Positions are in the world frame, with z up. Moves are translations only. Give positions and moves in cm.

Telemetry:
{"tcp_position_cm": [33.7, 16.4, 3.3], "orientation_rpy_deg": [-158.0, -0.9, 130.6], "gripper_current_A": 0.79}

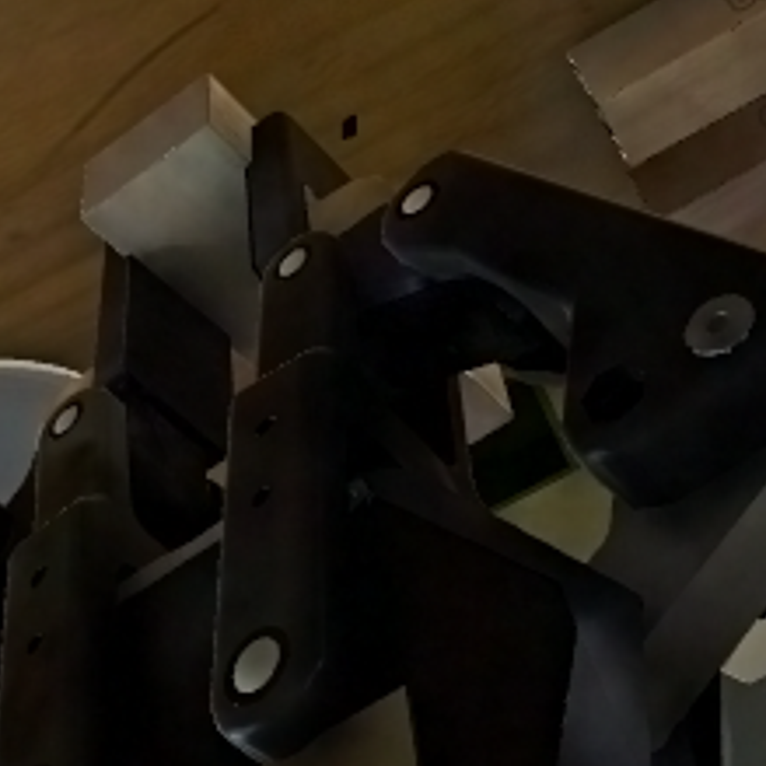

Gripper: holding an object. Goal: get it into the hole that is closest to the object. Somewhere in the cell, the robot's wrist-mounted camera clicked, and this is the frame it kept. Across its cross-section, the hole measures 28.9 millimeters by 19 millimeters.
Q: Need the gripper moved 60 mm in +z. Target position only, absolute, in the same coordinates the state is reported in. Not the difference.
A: [33.7, 16.4, 9.3]
